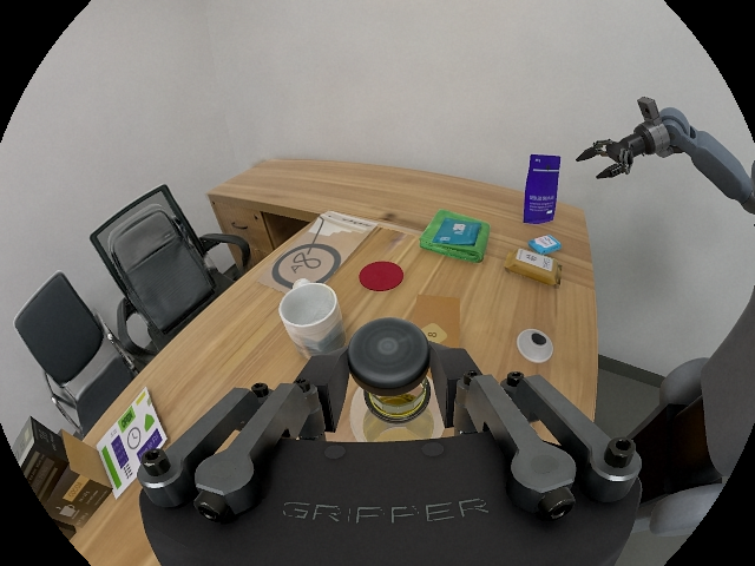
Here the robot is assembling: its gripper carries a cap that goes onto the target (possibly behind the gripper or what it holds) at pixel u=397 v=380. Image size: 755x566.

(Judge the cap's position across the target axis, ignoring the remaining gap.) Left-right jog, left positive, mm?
-3.9 mm
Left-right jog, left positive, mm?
-3.9 mm
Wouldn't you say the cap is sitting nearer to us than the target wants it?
Yes
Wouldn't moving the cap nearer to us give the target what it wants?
No
